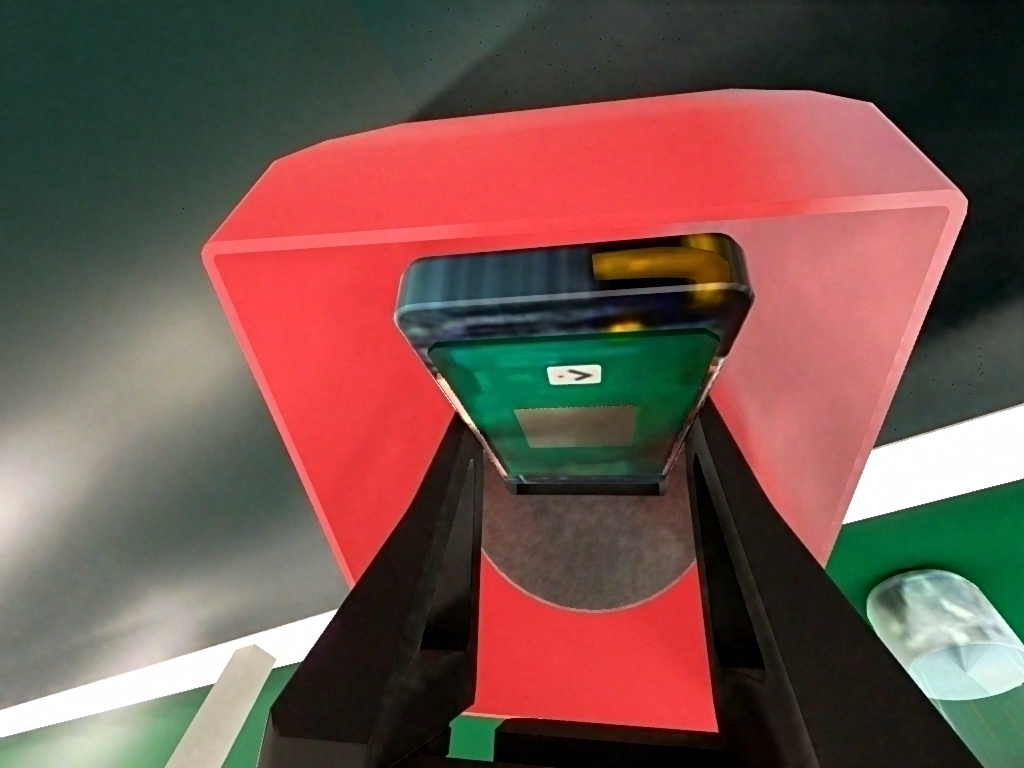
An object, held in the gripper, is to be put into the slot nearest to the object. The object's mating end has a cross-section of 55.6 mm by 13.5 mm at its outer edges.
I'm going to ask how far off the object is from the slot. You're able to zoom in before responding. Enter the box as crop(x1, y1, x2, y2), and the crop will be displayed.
crop(380, 280, 800, 700)
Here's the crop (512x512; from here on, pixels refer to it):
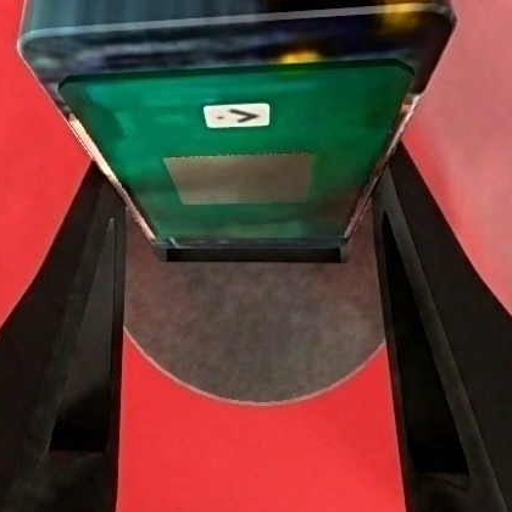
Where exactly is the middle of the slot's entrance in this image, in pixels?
(249, 233)
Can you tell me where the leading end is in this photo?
(247, 230)
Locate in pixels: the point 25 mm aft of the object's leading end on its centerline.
(244, 204)
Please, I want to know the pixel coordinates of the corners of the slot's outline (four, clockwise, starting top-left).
(154, 206), (348, 204), (353, 263), (152, 261)
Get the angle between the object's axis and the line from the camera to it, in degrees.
16
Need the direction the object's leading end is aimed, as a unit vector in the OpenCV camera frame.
[0.16, 0.43, 0.89]
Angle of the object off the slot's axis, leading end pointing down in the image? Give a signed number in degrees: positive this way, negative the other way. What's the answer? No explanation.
+3
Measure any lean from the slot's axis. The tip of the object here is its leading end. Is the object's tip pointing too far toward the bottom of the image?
Yes
